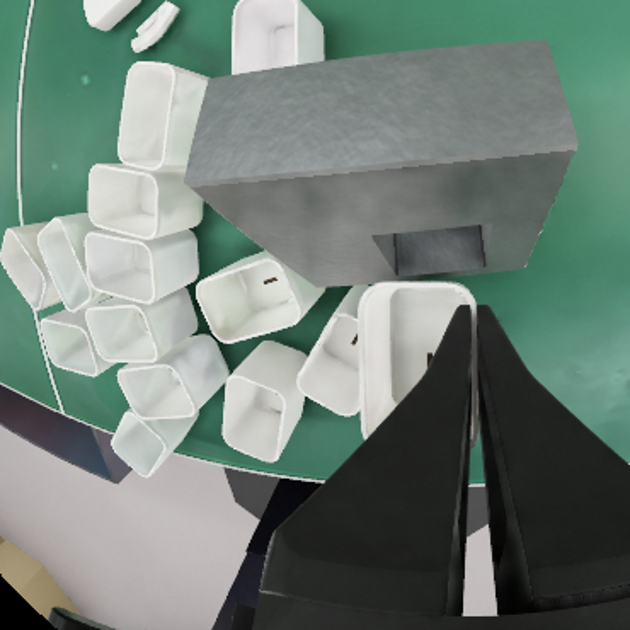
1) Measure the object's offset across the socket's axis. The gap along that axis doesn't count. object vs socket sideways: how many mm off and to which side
4.6 mm, left

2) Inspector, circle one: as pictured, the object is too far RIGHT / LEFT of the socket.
Left

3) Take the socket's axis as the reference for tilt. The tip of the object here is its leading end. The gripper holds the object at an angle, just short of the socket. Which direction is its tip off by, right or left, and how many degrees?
Right, 4.9 degrees

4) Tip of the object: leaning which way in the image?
Right

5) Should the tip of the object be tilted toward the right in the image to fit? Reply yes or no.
no

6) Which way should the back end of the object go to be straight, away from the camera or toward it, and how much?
Toward the camera, 13.5 degrees.
